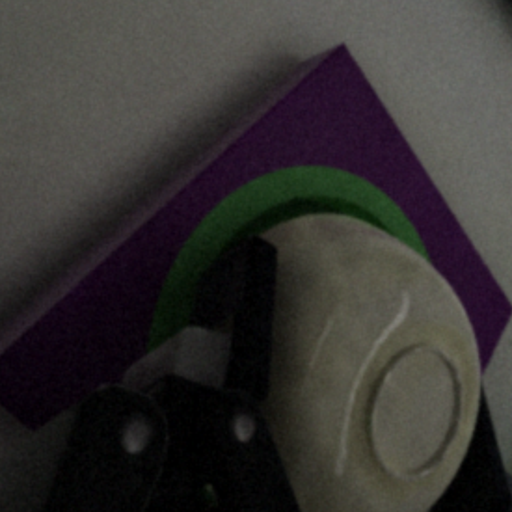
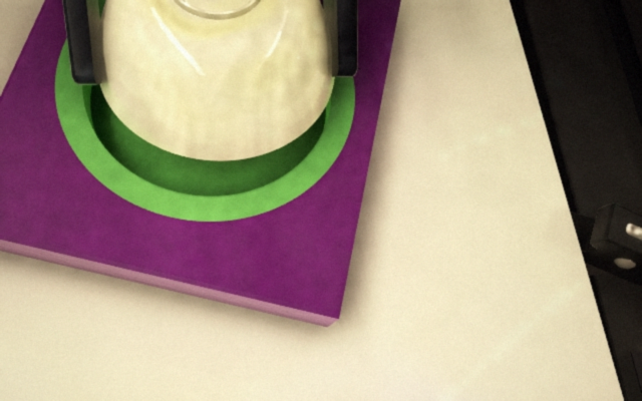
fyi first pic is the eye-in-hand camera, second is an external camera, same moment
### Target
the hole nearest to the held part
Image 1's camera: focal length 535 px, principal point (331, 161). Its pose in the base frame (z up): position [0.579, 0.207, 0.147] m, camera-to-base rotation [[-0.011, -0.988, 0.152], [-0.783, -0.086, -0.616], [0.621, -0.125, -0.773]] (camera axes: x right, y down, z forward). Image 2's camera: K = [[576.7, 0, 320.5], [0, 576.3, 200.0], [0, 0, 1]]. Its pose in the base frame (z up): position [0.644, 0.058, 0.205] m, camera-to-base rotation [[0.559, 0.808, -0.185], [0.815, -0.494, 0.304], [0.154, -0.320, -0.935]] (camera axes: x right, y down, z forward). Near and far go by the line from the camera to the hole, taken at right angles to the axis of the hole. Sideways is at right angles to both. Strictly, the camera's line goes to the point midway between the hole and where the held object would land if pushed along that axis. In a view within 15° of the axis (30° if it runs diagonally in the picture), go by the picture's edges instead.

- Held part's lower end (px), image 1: (322, 362)
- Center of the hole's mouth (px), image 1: (325, 345)
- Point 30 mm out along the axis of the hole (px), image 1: (400, 362)
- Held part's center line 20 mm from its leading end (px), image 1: (369, 385)
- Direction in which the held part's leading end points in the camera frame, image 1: [-0.59, 0.03, 0.81]
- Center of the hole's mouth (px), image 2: (211, 82)
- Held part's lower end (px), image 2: (219, 60)
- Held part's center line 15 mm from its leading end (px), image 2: (218, 31)
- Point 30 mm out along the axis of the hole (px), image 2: (208, 32)
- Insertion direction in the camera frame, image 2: [-0.15, 0.32, 0.93]
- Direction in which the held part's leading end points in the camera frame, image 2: [-0.13, 0.42, 0.90]
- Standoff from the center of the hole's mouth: 6 mm
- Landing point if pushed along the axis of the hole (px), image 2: (219, 69)
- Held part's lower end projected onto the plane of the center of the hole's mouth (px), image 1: (310, 359)
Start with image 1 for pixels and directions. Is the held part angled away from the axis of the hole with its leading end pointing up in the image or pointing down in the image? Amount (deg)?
5.9 deg up
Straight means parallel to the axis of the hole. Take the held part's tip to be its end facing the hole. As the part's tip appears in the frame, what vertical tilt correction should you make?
Tip tilted down
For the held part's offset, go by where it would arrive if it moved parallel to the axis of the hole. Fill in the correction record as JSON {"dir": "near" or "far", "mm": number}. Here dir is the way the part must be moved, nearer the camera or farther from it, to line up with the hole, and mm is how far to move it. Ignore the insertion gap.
{"dir": "far", "mm": 4}
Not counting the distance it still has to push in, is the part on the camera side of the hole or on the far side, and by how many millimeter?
On the camera side, 4 mm.
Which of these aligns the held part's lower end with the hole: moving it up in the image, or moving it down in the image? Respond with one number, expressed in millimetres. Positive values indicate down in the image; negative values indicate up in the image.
-5
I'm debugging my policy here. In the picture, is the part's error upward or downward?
Downward
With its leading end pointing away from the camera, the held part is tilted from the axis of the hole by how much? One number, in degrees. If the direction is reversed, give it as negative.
+0.6
